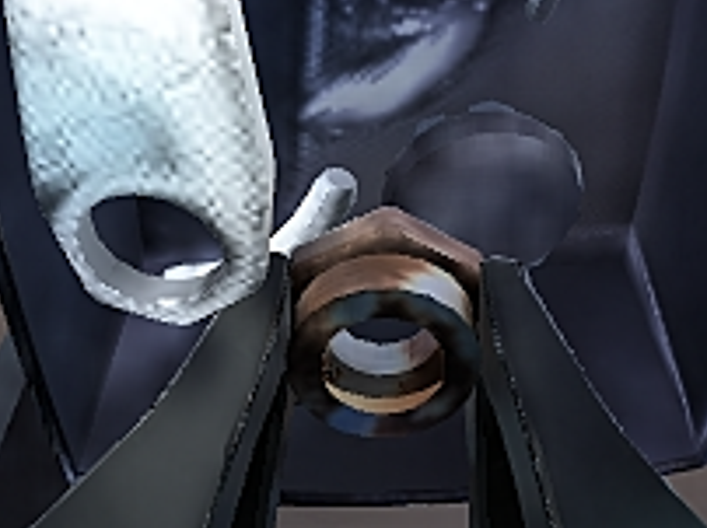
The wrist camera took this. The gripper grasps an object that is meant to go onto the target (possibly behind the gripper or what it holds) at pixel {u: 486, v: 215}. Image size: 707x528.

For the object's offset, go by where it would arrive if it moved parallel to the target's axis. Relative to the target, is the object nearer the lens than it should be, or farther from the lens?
Nearer
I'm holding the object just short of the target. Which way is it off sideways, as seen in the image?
Left.
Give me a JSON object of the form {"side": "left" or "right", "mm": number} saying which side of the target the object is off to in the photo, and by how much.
{"side": "left", "mm": 15.5}
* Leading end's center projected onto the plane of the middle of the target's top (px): x=380, y=205
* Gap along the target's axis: 19.5 mm
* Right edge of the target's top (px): x=583, y=198
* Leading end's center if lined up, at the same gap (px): x=505, y=306
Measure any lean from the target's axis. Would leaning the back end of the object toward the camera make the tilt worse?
Yes
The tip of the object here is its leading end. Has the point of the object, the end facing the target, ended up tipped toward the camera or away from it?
Away from it
